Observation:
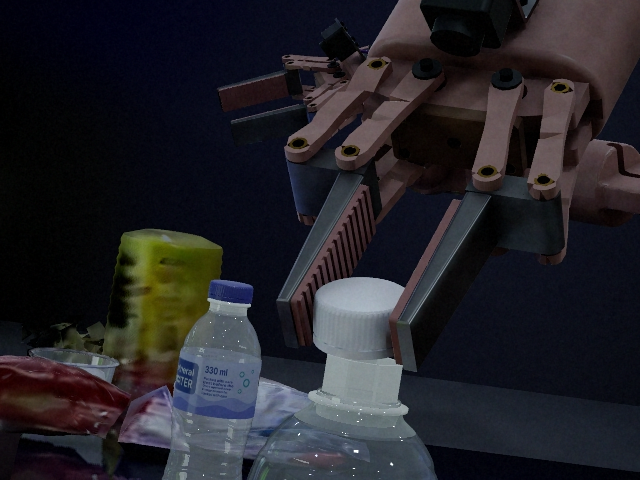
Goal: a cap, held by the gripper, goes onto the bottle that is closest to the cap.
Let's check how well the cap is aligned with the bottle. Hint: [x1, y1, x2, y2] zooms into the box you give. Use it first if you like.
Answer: [280, 280, 440, 440]
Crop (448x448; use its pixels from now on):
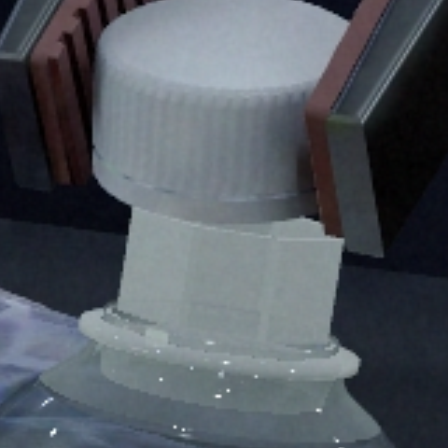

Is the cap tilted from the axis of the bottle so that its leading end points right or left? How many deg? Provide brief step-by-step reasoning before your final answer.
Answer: Leading end at (230, 166)
10 mm back along its center line: (232, 82)
If it were straight, that would be at (244, 77)
The difference has a component of 11.1 px left
At about 9.18 px/mm, that's 11.1 / 9.18 = 1.2 mm
Its top leans asin(1.2 / 10) = 7° that way, so its leading end points right
Final answer: Right, 7°

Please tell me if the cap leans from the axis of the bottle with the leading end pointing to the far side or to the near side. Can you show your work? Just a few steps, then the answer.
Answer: If it were straight, the cap would be seen about 83° from end-on
It's seen about 66° from end-on
Its top leans 83 - 66 = 17° to the near side, so its leading end points to the far side
Final answer: Far side

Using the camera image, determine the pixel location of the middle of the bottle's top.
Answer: (238, 218)

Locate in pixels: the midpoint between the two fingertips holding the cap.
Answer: (194, 142)

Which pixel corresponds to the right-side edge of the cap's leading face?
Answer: (369, 173)

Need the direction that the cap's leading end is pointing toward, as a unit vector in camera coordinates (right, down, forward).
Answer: [-0.01, 0.93, 0.36]

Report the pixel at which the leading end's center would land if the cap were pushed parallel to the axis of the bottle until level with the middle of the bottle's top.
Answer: (222, 220)

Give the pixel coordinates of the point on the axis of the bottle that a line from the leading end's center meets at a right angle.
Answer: (246, 165)

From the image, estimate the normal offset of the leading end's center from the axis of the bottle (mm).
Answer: 4.2 mm
